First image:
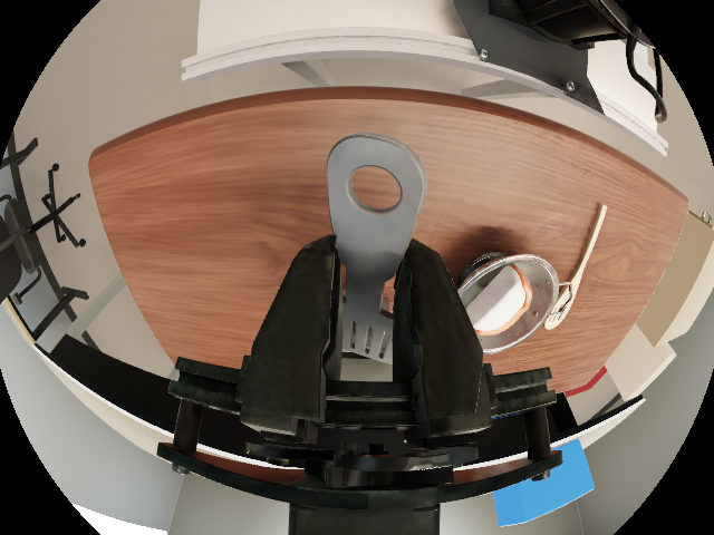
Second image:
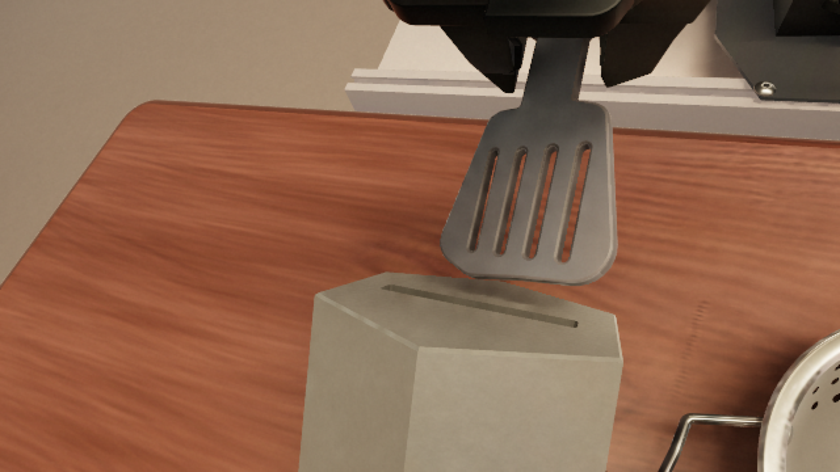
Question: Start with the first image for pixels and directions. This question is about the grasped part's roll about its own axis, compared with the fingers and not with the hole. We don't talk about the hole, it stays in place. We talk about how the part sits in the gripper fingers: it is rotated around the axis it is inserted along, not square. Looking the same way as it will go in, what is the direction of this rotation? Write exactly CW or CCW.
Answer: CW
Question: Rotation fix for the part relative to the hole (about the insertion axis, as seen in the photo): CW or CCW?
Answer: CCW
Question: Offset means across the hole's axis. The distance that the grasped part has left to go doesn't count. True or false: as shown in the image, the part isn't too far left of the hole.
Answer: True
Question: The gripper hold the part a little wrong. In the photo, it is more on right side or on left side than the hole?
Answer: Right side
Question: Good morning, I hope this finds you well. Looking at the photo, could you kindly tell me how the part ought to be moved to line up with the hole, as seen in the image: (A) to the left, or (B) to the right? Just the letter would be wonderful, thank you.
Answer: A
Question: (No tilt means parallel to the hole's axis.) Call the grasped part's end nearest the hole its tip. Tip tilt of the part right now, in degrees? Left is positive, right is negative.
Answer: +2.4°
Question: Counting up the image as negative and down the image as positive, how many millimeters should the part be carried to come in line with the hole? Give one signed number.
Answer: -1 mm
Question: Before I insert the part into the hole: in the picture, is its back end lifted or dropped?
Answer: Lifted
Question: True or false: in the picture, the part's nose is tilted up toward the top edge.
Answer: False
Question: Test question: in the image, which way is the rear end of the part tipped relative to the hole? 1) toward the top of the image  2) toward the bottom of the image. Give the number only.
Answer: 1
